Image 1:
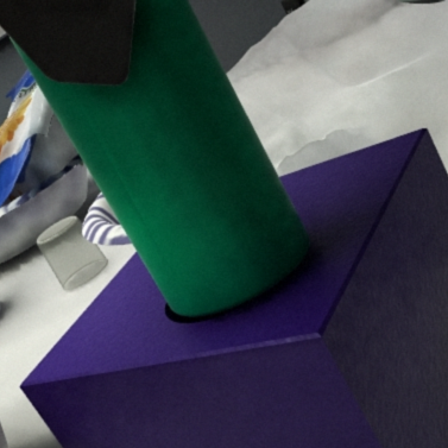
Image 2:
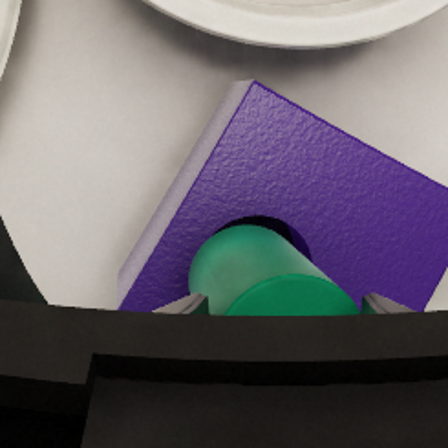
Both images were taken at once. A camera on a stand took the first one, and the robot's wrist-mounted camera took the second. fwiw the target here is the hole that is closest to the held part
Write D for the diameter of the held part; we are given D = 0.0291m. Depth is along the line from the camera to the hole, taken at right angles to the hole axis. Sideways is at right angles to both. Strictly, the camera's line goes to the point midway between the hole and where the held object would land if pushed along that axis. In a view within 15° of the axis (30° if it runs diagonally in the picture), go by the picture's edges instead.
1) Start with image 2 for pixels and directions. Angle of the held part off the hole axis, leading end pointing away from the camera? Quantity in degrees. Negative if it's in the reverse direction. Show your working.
Leading end at [245, 278]
30 mm back along its center line: [265, 309]
If it were straight, that would be at [264, 308]
The difference has a component of 1.9 px away from the camera
At about 4.25 px/mm, that's 1.9 / 4.25 = 0.4 mm
Its rear end leans asin(0.4 / 30) = 1° that way, so its leading end points towards the camera
Answer: -1
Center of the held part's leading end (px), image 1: [238, 272]
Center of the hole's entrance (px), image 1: [232, 276]
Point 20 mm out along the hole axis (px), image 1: [182, 189]
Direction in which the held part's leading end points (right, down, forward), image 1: [0.50, 0.81, 0.29]
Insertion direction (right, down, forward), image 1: [0.51, 0.80, 0.30]
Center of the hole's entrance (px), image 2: [255, 271]
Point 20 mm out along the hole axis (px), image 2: [268, 288]
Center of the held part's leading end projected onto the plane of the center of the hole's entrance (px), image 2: [244, 277]
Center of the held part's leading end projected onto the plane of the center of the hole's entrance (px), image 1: [241, 278]
